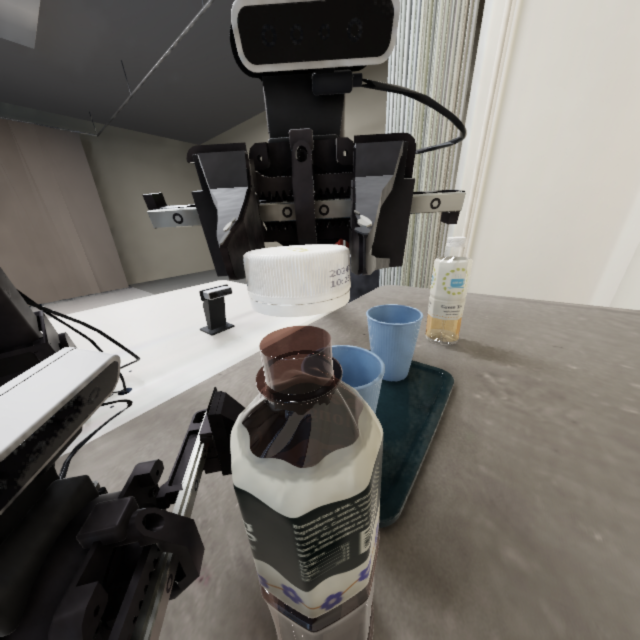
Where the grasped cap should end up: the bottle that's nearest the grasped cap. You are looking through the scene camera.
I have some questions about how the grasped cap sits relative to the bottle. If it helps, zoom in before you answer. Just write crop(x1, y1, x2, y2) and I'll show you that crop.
crop(180, 180, 390, 390)
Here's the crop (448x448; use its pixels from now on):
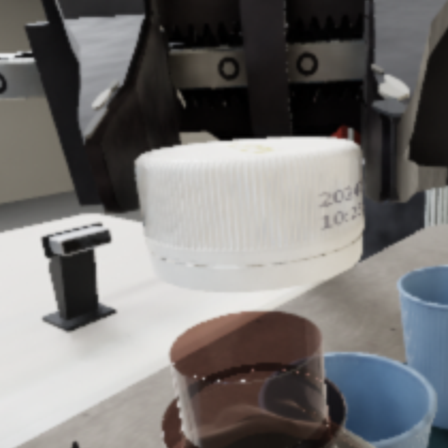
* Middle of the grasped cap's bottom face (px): (258, 255)
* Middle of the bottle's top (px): (246, 340)
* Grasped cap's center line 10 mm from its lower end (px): (252, 185)
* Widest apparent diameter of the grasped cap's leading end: 210 px
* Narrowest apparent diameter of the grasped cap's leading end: 62 px
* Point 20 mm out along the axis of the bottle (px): (233, 217)
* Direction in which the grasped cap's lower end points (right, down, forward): [0.05, 0.93, 0.37]
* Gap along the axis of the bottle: 14.6 mm
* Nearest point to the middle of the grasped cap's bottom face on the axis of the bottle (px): (236, 252)
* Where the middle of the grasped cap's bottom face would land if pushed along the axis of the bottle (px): (266, 345)
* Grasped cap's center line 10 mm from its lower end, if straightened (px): (251, 185)
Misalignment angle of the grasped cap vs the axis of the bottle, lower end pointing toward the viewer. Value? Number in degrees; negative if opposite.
0
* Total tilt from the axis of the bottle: 0°
